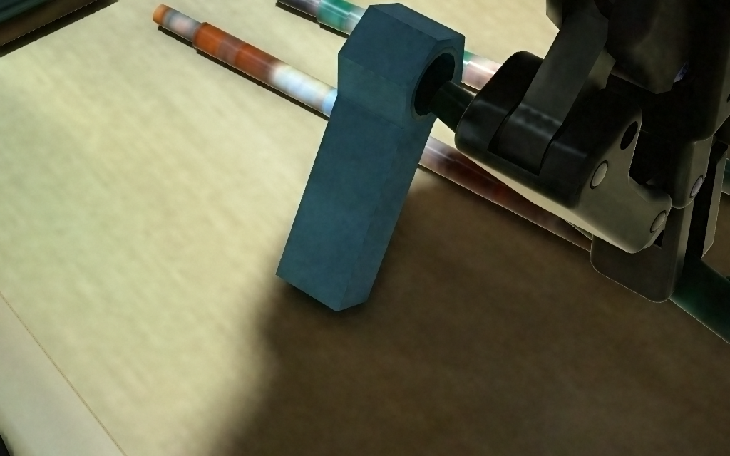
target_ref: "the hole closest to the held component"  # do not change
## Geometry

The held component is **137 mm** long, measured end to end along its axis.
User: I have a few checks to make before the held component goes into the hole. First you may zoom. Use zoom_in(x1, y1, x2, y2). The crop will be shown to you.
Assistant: zoom_in(360, 10, 520, 170)
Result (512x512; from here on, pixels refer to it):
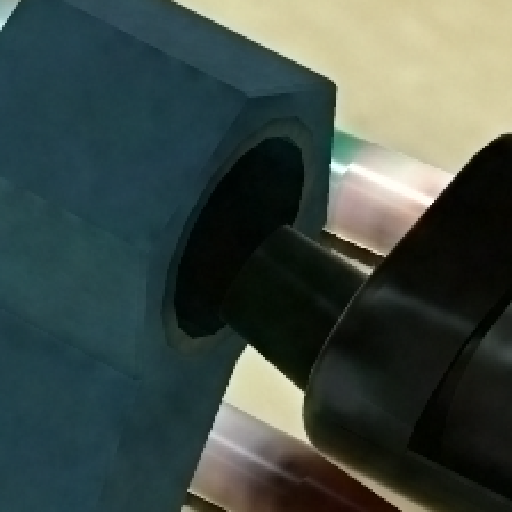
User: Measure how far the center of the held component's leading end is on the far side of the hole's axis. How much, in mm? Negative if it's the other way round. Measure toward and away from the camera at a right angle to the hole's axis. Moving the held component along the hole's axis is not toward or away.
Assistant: 1
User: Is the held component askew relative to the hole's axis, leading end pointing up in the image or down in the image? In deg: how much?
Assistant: 8.9° up
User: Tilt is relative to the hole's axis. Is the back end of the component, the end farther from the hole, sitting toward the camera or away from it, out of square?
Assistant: Away from it
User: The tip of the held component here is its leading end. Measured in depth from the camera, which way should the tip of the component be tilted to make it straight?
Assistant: Away from the camera
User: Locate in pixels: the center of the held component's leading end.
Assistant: [252, 270]
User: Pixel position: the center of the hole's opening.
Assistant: [239, 237]
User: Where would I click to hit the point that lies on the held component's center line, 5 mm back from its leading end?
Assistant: [302, 308]
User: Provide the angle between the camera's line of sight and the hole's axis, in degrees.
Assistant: 65.7
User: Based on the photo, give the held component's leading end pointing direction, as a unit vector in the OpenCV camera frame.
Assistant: [-0.77, -0.60, 0.22]
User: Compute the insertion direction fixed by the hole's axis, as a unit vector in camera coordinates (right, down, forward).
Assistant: [-0.79, -0.45, 0.41]
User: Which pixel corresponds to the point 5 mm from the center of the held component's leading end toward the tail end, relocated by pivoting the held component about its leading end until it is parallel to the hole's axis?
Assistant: [304, 298]
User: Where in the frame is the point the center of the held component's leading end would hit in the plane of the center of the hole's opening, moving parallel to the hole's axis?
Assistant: [233, 260]
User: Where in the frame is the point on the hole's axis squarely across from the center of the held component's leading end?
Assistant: [258, 247]
